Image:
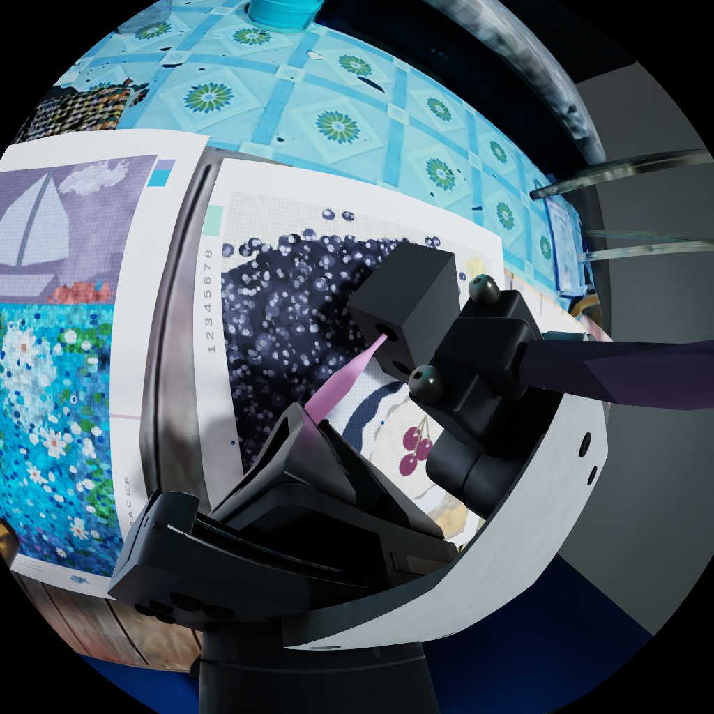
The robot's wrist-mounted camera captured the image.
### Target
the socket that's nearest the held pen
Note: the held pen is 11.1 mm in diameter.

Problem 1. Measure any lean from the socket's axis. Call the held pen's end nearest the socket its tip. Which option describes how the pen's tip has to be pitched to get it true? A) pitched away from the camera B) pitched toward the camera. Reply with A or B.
A
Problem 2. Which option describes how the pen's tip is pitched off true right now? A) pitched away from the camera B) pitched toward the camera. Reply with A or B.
B
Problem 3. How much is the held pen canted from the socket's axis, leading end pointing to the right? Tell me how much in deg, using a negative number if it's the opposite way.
6
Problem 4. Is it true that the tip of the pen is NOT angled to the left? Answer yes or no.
yes
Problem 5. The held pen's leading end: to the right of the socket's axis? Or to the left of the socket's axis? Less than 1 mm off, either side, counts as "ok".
ok
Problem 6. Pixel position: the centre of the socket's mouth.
(386, 332)
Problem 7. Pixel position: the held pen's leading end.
(385, 335)
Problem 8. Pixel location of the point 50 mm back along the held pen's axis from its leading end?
(314, 411)
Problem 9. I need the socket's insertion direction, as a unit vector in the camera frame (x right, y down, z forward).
[0.59, -0.77, 0.25]
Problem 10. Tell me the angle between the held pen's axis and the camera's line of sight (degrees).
88°
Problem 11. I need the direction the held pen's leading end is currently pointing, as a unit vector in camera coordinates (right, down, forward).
[0.68, -0.73, -0.09]
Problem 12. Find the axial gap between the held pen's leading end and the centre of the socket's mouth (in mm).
1.3 mm
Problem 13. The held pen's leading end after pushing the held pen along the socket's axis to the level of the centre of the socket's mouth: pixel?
(387, 332)
